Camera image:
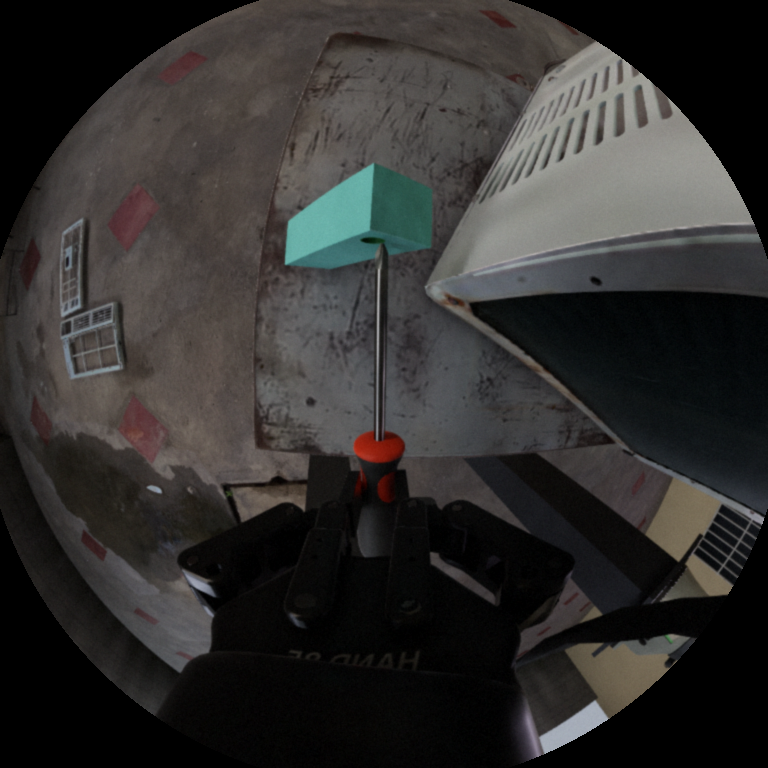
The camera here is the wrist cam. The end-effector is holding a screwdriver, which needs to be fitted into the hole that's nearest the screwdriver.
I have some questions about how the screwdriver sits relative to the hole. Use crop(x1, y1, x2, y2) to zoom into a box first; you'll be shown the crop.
crop(340, 210, 440, 310)
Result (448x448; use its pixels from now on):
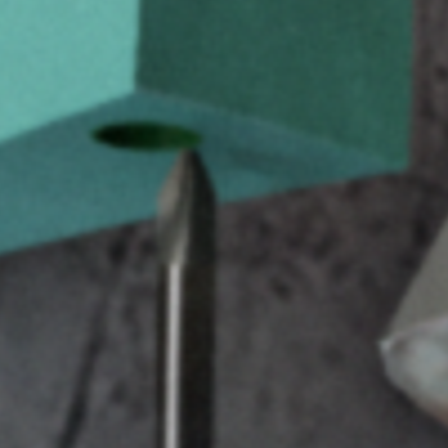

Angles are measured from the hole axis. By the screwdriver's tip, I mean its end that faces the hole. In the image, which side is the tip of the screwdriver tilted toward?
Left

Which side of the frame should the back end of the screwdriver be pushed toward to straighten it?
Left

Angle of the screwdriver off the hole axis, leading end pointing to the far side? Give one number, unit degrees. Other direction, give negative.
-6

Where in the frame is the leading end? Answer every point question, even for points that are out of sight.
(188, 149)

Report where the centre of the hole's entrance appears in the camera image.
(146, 137)

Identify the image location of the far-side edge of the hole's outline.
(146, 149)

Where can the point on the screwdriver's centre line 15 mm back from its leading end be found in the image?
(186, 296)

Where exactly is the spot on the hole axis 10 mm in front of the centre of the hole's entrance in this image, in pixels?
(141, 232)

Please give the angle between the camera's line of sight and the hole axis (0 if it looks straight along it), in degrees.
75

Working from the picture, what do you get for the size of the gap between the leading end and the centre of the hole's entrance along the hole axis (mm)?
1.1

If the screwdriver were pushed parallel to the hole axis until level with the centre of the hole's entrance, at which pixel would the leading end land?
(189, 139)

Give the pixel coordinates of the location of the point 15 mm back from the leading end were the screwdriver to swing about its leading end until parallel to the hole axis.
(181, 294)

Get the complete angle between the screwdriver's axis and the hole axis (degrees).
6
